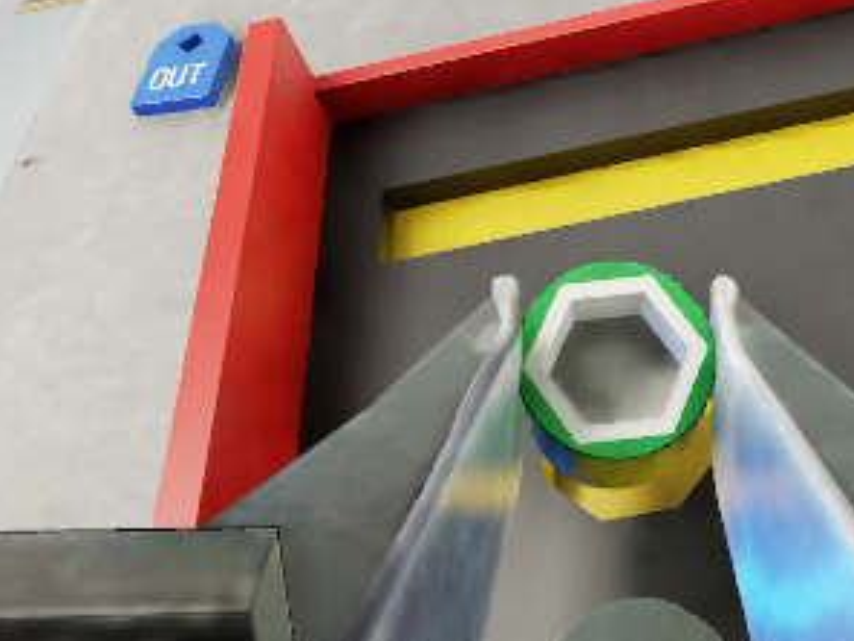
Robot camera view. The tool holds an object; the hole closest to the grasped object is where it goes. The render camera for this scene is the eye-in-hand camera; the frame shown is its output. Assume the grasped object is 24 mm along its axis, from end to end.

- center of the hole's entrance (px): (629, 429)
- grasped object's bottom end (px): (612, 402)
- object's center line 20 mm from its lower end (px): (614, 365)
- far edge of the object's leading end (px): (584, 323)
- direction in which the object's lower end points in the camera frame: [0.00, 0.37, 0.93]
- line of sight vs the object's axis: 11.5°
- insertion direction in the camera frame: [0.21, 0.64, 0.74]
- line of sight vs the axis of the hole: 30.7°
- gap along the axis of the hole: 8 mm
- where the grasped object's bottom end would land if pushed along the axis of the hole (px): (624, 433)
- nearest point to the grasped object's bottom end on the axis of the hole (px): (617, 398)

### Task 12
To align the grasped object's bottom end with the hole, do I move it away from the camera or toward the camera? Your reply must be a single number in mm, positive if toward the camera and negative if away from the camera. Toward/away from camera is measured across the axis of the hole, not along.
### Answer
0

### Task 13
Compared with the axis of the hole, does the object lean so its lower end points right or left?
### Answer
left

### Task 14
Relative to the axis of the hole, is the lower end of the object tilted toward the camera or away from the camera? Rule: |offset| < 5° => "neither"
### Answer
away

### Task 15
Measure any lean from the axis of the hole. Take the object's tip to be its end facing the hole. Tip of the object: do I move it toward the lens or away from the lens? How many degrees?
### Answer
Toward the lens, 22.0°
